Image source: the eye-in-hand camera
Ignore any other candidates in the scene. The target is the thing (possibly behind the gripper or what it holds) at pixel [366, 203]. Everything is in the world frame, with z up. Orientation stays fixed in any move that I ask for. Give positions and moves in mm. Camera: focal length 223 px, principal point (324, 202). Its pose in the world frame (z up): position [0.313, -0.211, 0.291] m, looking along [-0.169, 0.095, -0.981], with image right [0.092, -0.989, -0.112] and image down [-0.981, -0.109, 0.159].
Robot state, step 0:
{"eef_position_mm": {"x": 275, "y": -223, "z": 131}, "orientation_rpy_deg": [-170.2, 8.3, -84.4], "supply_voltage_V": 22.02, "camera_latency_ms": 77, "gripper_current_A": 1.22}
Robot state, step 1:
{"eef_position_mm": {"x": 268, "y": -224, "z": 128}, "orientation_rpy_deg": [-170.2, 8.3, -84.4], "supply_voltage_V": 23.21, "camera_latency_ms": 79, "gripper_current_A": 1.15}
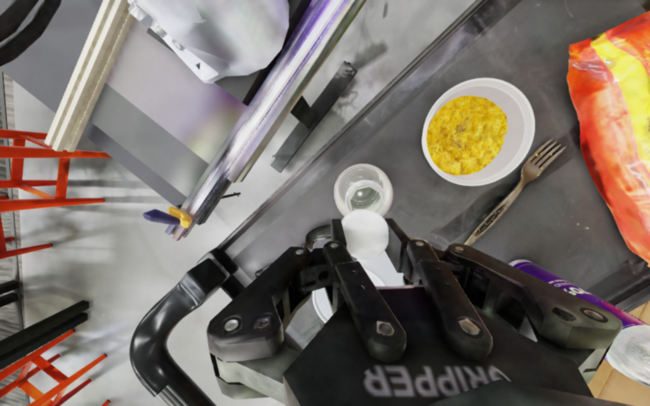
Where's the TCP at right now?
{"x": 268, "y": -224, "z": 128}
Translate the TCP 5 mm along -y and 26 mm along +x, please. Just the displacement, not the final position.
{"x": 26, "y": -5, "z": 0}
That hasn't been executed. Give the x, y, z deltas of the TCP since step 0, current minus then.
{"x": -7, "y": -1, "z": -3}
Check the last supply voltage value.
23.21 V
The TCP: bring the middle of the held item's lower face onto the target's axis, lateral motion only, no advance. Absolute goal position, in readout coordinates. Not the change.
{"x": 288, "y": -226, "z": 128}
